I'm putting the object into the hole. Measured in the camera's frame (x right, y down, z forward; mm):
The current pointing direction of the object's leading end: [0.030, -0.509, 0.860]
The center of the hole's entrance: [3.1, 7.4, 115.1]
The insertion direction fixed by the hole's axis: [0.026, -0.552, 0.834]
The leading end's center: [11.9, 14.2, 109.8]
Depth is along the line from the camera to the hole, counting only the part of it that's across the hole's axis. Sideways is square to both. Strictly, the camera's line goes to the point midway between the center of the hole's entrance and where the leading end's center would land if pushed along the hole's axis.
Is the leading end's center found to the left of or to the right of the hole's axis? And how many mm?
Right, 8.9 mm
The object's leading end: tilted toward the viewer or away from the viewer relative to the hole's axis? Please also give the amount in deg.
Away, 3°
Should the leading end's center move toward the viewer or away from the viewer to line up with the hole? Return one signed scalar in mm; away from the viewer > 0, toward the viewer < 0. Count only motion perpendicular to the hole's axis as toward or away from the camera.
-3.4
